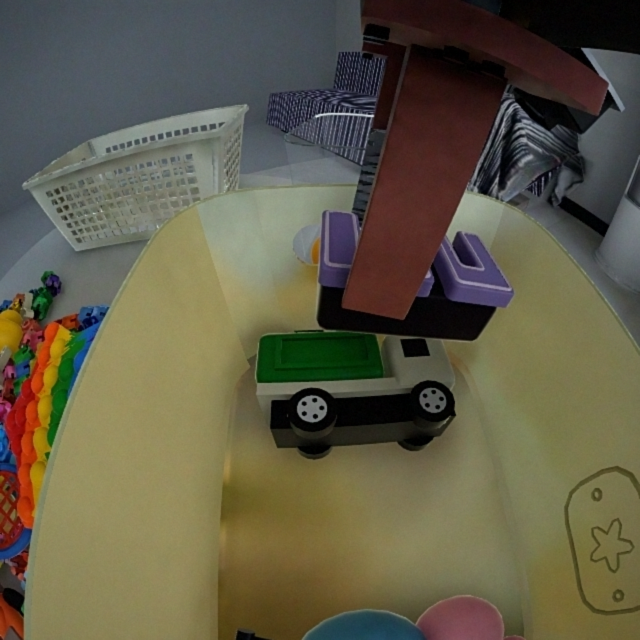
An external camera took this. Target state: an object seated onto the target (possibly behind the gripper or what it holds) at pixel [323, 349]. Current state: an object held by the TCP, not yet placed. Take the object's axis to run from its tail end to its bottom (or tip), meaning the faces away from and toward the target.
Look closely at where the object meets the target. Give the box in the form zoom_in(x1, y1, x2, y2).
zoom_in(190, 140, 520, 470)
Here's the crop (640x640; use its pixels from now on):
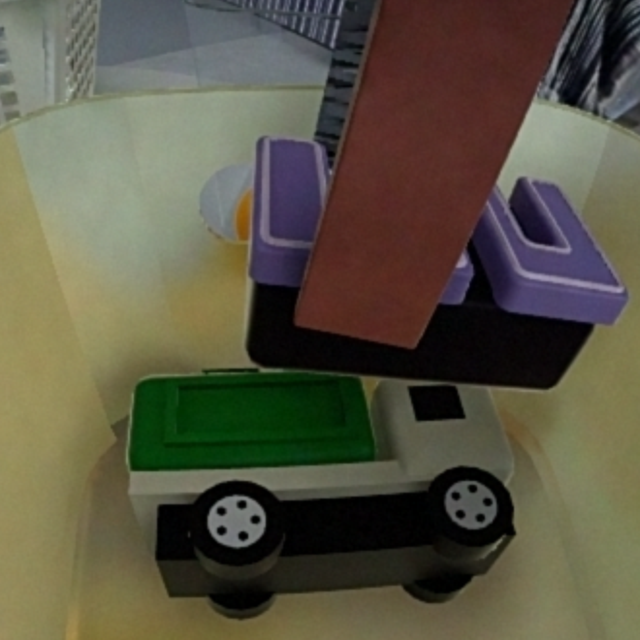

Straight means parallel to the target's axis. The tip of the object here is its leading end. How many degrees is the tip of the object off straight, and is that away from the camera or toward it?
2.4°, toward the camera

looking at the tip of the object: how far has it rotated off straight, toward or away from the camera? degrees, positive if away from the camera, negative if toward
-2.4°

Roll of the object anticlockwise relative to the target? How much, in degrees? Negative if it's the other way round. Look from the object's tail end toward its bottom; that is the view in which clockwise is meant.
-3.9

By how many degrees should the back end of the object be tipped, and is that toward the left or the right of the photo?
6.1°, toward the left.

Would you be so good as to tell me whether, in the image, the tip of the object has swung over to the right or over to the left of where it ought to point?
It has swung 6.1° over to the left.

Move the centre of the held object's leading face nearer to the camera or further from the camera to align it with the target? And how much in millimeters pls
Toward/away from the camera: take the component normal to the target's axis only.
6.2 mm nearer

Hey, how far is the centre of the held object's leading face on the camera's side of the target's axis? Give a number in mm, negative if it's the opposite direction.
-6.2
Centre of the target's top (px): [259, 405]
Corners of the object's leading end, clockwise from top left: [251, 253], [508, 285], [553, 398], [245, 371]
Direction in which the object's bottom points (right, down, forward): [-0.10, 0.70, 0.71]
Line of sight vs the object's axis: 50.8°
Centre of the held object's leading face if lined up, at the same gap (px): [259, 326]
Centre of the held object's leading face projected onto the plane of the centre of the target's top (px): [380, 400]
